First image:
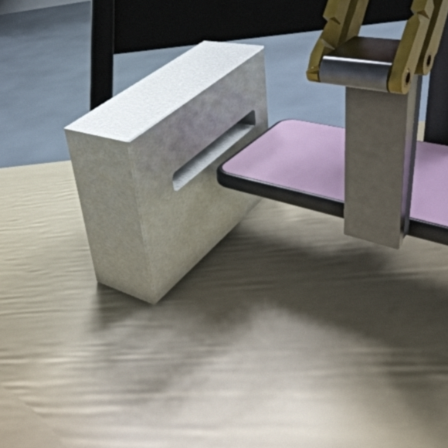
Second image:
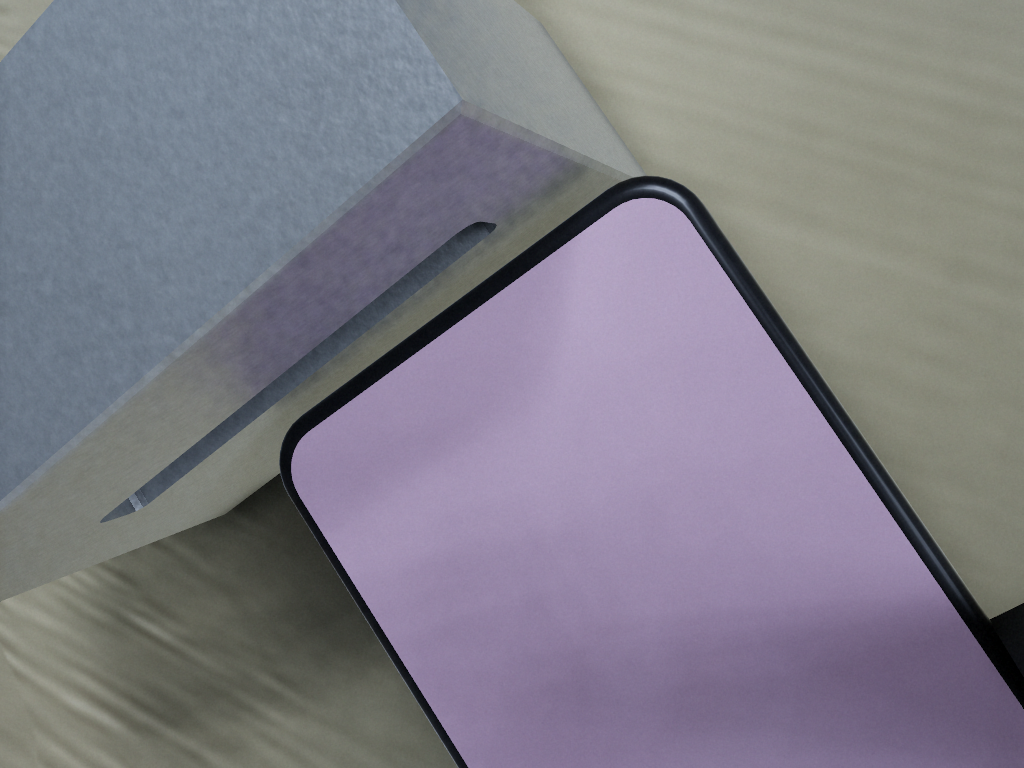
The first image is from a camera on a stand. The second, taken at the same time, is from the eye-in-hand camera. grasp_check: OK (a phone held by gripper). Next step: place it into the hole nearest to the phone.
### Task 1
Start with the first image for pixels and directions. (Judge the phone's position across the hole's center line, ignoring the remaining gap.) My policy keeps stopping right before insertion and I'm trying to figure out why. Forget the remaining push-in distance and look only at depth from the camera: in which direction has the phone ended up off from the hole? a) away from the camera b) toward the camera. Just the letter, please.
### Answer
a
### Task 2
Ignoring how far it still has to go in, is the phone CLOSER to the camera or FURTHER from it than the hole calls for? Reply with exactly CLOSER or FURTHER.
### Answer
FURTHER
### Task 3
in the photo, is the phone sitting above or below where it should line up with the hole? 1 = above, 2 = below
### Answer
1
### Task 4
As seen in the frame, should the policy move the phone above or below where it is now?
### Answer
Below
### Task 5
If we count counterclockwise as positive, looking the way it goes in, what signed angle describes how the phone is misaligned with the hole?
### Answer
-3°
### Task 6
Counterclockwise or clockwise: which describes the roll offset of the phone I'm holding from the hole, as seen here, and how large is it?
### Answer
Clockwise, 3°.
